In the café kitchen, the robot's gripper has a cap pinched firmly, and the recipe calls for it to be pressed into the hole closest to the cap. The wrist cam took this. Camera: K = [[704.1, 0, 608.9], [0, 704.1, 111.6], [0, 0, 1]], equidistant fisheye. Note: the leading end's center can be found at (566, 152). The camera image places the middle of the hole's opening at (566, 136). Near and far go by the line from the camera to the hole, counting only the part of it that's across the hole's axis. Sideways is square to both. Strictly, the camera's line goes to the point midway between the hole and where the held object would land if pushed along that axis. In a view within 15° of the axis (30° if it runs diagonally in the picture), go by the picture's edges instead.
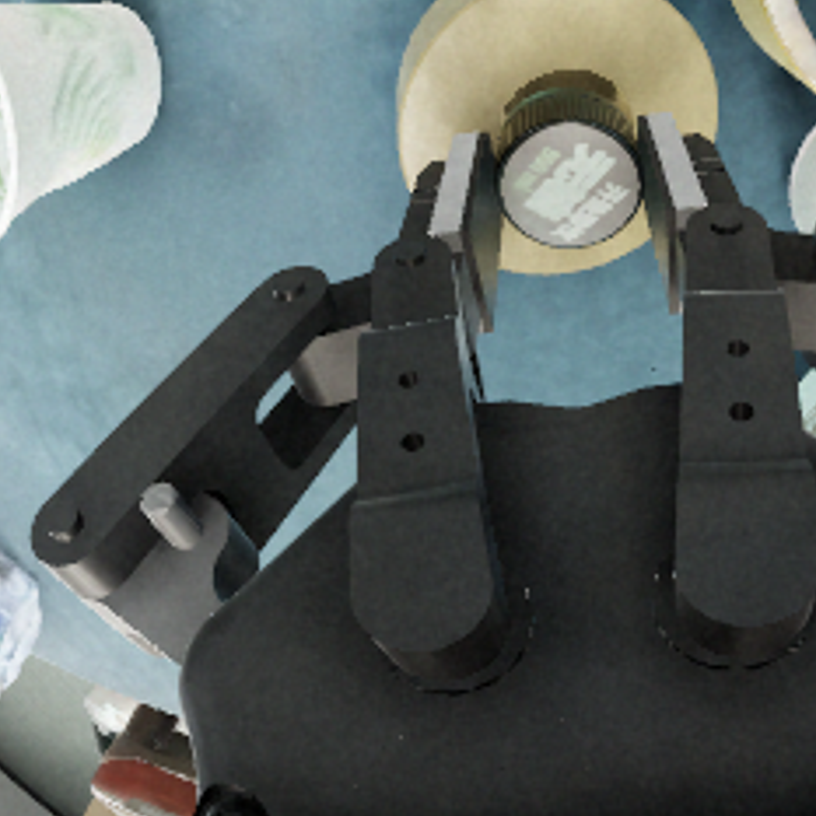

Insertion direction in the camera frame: [-0.28, -0.36, 0.89]
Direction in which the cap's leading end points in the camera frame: [-0.08, -0.41, 0.91]
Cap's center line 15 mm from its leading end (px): (568, 186)
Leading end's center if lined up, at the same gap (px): (575, 151)

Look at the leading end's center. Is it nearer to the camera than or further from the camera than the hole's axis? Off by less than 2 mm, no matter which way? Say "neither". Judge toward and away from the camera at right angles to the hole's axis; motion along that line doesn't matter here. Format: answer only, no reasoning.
neither
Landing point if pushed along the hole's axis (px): (557, 136)

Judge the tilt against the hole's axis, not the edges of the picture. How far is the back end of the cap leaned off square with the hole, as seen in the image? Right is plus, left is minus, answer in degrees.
-12°

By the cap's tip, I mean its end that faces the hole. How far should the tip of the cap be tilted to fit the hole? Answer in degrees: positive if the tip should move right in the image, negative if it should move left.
-12°
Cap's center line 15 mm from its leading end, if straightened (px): (584, 182)
